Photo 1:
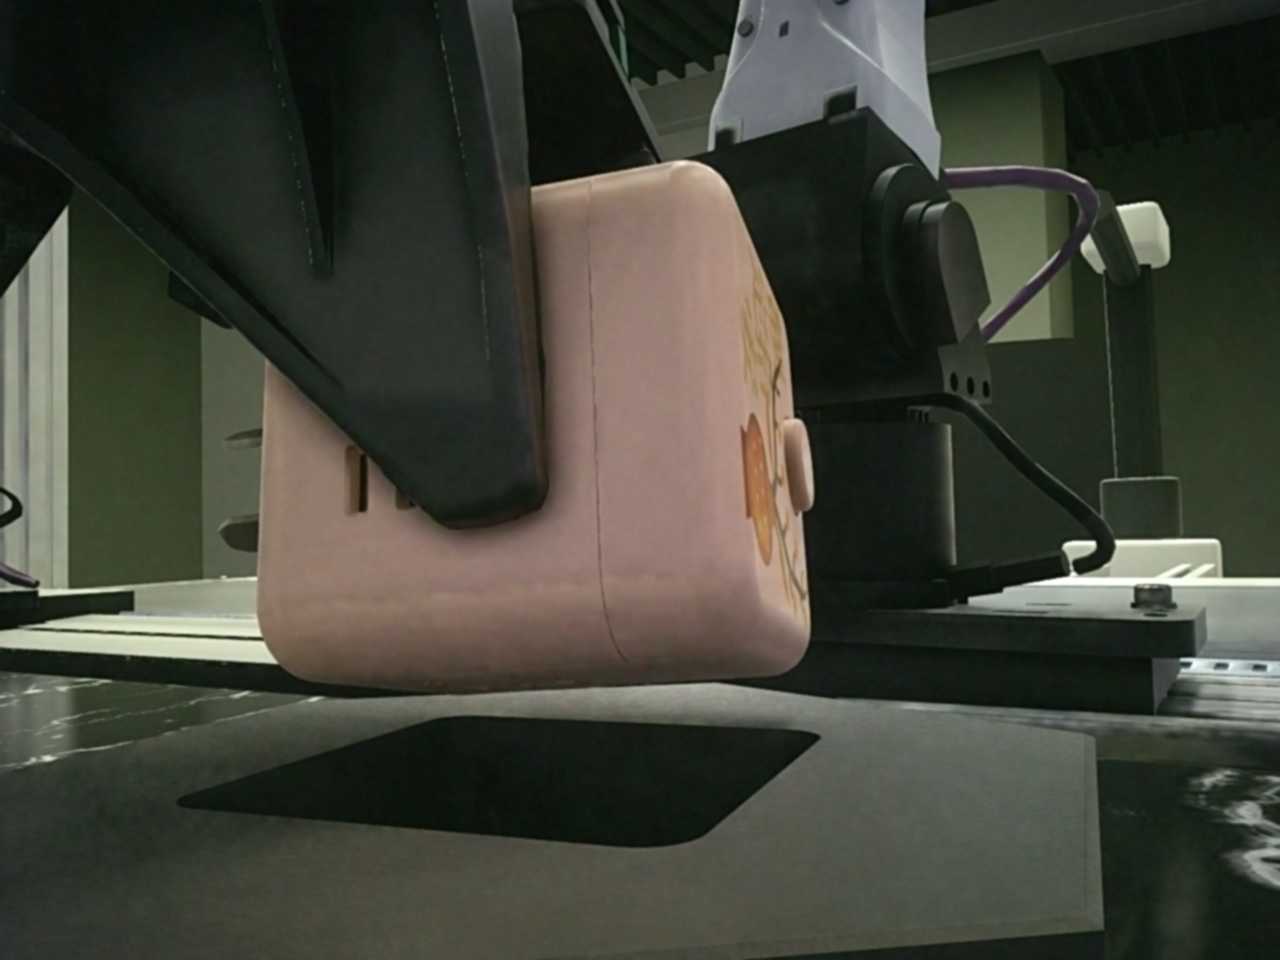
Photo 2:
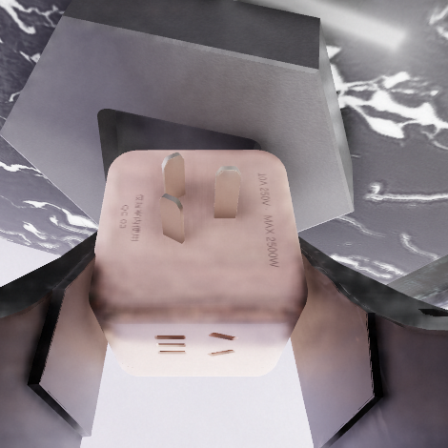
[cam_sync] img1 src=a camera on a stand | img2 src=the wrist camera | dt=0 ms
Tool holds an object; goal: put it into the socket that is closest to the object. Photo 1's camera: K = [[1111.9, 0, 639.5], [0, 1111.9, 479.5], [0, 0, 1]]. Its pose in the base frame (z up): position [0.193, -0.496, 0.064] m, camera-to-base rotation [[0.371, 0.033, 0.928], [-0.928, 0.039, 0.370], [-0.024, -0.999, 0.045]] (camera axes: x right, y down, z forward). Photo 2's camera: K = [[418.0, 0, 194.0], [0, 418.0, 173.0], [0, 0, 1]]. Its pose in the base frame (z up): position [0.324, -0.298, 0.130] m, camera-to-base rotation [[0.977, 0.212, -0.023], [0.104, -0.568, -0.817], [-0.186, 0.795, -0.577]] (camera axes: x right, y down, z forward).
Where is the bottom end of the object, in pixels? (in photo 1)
(565, 678)
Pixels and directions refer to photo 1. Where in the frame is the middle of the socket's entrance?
(532, 763)
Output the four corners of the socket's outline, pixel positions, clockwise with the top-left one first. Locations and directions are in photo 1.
(152, 805), (448, 714), (829, 731), (683, 852)
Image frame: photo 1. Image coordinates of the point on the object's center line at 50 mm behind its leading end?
(555, 316)
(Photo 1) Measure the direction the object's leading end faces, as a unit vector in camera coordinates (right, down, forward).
[0.04, 0.97, -0.24]
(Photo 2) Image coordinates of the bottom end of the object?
(197, 196)
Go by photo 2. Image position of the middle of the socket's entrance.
(174, 173)
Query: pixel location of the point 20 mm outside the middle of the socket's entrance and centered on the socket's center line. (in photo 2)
(162, 216)
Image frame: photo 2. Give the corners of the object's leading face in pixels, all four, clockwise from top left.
(123, 147), (270, 146), (253, 234), (140, 234)
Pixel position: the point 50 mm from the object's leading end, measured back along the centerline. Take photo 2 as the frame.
(197, 327)
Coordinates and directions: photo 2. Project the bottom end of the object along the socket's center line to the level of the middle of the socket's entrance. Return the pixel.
(201, 178)
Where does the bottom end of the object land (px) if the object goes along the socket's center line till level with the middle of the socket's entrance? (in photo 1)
(567, 746)
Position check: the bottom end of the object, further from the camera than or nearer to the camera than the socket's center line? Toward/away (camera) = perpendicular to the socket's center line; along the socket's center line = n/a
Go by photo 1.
Further
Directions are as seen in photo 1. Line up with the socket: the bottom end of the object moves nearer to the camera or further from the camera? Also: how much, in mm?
Nearer, 9.9 mm
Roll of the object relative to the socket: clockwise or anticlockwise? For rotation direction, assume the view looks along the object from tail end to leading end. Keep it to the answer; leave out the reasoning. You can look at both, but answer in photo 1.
Anticlockwise
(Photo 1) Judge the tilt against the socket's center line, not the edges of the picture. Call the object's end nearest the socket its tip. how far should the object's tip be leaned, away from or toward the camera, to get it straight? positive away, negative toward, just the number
+11°
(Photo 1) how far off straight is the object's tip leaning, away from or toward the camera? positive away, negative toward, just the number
-11°
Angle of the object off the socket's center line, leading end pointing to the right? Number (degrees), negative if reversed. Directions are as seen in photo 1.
0
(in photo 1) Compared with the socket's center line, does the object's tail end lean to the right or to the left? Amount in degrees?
0°
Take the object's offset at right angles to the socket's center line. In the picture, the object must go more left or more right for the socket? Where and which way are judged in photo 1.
More left
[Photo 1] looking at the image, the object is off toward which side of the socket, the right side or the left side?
the right side
